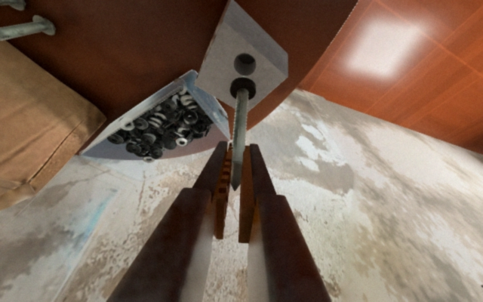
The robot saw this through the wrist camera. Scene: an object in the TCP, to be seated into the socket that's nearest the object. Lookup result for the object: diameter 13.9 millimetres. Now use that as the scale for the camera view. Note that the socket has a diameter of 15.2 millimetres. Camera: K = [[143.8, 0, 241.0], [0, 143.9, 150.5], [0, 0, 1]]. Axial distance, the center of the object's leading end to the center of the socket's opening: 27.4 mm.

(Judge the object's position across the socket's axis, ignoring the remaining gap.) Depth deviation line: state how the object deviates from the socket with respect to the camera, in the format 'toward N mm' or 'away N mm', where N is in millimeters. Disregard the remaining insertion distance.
toward 8.1 mm
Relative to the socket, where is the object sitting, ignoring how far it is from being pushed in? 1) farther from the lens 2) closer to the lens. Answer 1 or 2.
2
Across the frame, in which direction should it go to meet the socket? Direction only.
left
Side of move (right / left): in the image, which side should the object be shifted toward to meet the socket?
Left
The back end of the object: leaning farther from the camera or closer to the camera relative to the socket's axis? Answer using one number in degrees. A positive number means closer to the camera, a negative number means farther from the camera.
-6.6
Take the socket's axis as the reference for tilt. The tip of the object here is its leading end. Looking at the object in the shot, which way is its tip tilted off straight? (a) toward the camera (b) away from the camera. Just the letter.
a
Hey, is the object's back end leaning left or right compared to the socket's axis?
right
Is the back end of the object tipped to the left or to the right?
right
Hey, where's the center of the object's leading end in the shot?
(243, 82)
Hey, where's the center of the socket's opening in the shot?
(244, 65)
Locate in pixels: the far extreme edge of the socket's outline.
(242, 75)
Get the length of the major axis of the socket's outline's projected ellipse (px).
23 px
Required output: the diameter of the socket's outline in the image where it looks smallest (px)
22 px
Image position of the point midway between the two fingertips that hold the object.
(237, 157)
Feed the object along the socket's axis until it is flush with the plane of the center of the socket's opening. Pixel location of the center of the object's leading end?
(249, 53)
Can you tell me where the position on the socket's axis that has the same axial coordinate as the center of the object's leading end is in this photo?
(238, 93)
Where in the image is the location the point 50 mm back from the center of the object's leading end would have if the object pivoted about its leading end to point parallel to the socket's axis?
(226, 168)
